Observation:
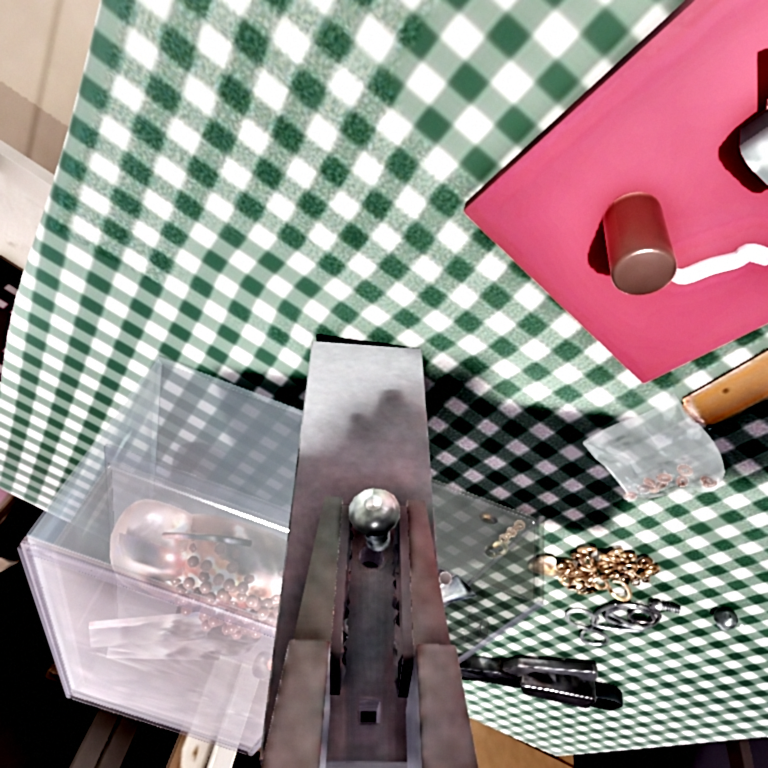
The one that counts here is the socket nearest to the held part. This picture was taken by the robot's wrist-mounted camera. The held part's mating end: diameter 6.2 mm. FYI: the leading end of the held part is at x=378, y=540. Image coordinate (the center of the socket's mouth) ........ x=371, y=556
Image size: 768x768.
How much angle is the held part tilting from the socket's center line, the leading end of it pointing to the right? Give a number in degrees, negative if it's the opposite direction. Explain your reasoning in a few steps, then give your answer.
Leading end at x=378, y=540
10 mm back along its center line: x=375, y=517
If it were straight, that would be at x=382, y=518
The difference has a component of 7.4 px to the left
At about 4.26 px/mm, that's 7.4 / 4.26 = 1.7 mm
Its rear end leans asin(1.7 / 10) = 10° that way, so its leading end points to the right
=> +10
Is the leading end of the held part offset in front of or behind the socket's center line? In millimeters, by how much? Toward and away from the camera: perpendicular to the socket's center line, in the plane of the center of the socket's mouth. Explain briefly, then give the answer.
Leading end at x=378, y=540, socket at x=371, y=556
Gap along the axis ≈ 14.8 mm
Pushed straight in, it lands at x=373, y=567
Its miss has a component of 10.9 px toward the viewer
Scale that way ≈ 3.48 px/mm
Offset = 10.9 / 3.48 = 3.1 mm
=> In front, 3.1 mm
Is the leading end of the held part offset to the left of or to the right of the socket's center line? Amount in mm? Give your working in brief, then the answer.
Leading end at x=378, y=540, socket at x=371, y=556
Gap along the axis ≈ 14.8 mm
Pushed straight in, it lands at x=373, y=567
Its miss has a component of 3.4 px to the right
Scale that way ≈ 3.74 px/mm
Offset = 3.4 / 3.74 = 0.9 mm
=> Right, 0.9 mm
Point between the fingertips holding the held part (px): x=373, y=523
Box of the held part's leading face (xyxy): [366, 529, 390, 551]
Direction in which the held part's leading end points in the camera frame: [0.07, 0.72, 0.69]
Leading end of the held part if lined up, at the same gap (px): x=376, y=528
